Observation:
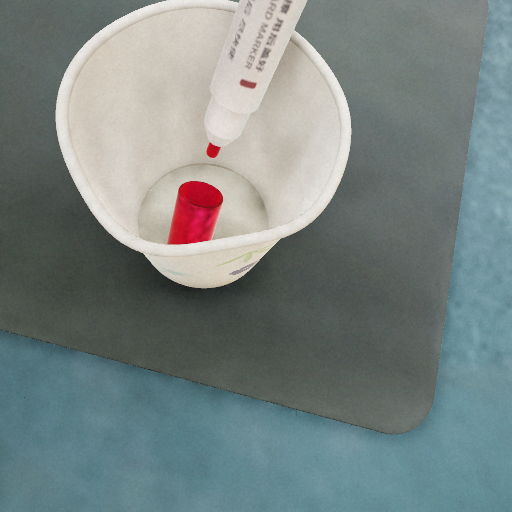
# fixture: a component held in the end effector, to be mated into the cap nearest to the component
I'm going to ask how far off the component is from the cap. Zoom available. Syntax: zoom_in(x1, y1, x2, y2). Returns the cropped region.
zoom_in(120, 40, 300, 220)
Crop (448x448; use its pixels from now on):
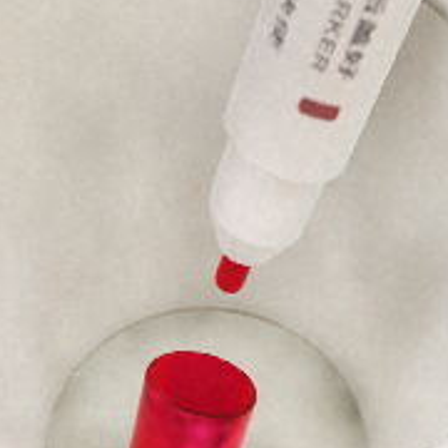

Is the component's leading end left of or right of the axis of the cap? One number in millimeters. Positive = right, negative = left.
0

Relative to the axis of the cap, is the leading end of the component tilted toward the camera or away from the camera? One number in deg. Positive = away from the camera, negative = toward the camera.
13

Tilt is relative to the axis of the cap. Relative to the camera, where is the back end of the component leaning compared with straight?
Toward the camera

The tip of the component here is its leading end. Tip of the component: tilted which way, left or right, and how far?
6° to the left

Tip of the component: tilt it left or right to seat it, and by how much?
Right by 6°

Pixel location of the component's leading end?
(226,287)

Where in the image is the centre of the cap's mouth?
(202,382)

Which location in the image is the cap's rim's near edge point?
(195,410)

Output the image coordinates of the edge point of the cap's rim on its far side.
(209,356)

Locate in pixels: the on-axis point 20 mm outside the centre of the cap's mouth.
(235,254)

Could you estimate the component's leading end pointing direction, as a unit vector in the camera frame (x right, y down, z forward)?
[-0.36, 0.53, 0.77]

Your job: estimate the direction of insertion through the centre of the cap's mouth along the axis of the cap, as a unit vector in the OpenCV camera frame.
[-0.28, 0.72, 0.63]

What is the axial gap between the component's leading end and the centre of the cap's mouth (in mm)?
15 mm

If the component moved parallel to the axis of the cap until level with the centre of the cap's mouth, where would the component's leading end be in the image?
(202,382)

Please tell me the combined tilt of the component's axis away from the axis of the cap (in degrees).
15°

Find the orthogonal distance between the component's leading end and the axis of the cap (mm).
0 mm
